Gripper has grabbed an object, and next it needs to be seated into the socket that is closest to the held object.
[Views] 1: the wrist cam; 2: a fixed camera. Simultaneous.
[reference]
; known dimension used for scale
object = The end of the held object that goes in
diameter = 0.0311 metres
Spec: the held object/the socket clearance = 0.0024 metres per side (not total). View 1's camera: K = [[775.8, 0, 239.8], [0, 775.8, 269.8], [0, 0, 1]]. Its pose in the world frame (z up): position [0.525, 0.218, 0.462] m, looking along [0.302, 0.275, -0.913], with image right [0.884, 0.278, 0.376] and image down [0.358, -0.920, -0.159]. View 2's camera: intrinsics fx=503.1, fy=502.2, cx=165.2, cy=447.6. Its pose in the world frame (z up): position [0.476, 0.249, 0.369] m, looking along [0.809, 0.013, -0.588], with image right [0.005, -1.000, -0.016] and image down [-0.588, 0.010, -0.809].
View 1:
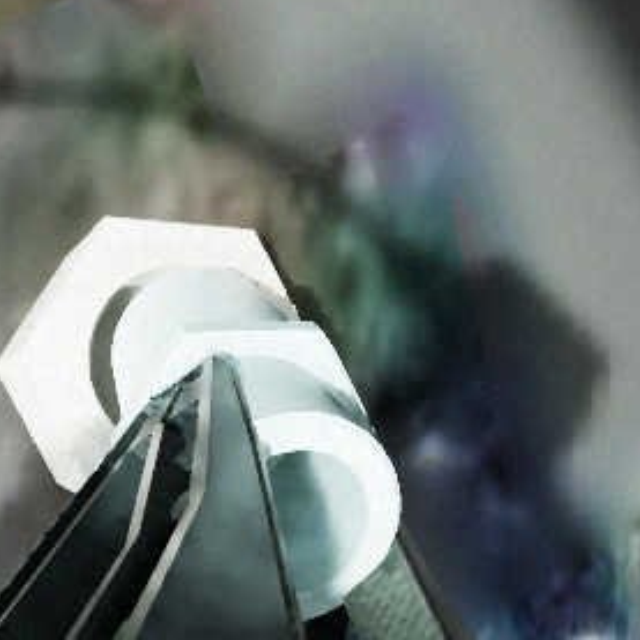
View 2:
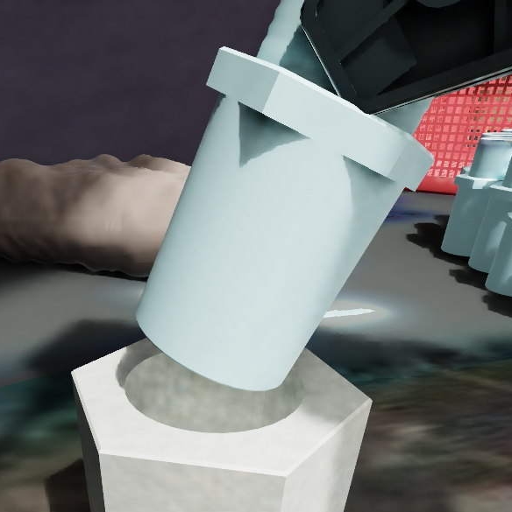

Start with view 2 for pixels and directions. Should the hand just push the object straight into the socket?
Not yet. Swing the object's back end 23.1 degrees left, pivoting on its leading end. Then push it straight in.
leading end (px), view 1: [198, 351]
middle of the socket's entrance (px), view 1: [181, 357]
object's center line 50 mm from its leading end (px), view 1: [268, 478]
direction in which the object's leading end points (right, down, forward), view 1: [-0.22, -0.21, 0.95]
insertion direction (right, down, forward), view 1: [-0.38, 0.16, 0.91]
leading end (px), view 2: [210, 343]
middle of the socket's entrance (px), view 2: [213, 383]
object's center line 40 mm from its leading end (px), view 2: [326, 112]
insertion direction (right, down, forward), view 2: [0.02, 0.81, 0.59]
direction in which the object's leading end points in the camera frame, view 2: [-0.38, 0.74, 0.56]
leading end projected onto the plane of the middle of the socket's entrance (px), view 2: [209, 383]
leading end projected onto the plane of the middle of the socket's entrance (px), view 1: [183, 353]
